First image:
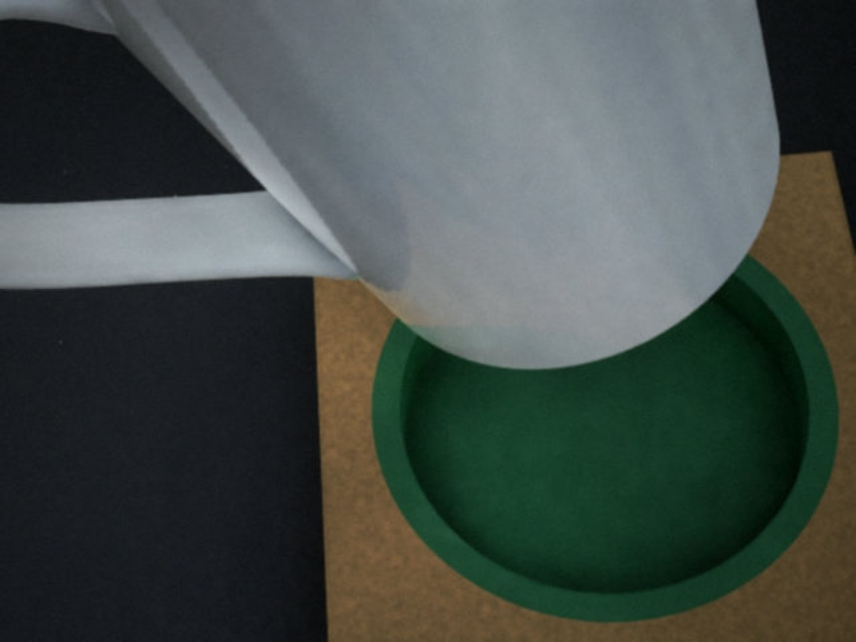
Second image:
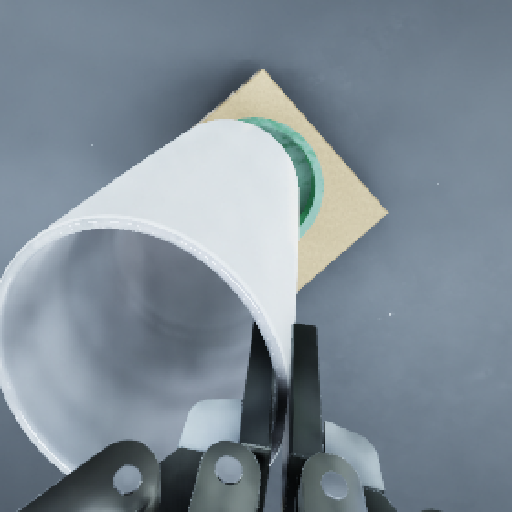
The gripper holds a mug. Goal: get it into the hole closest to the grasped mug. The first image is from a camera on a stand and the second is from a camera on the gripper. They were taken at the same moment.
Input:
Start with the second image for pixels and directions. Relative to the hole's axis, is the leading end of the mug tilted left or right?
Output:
Right
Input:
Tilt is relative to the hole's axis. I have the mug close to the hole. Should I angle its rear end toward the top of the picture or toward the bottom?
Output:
Top
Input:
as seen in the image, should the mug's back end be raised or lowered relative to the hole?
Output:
it should be raised.
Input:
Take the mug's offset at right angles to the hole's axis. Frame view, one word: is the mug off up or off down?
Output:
up
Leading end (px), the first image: (563, 178)
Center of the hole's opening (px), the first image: (602, 401)
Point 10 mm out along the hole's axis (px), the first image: (604, 374)
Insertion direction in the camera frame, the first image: [0.06, 0.50, 0.86]
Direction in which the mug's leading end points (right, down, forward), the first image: [0.35, 0.46, 0.82]
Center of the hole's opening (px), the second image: (254, 185)
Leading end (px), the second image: (229, 184)
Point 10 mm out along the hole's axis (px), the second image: (255, 189)
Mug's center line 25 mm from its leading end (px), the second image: (218, 205)
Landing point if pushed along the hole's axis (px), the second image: (228, 168)
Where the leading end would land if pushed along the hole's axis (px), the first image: (561, 317)
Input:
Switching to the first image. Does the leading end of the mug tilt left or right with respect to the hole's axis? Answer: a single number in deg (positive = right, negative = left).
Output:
17
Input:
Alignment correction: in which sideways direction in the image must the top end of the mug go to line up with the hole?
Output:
Right
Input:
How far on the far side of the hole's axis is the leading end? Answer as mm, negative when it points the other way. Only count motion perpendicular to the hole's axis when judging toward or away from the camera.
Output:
16.8
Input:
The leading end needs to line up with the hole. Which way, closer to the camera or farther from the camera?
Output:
Closer
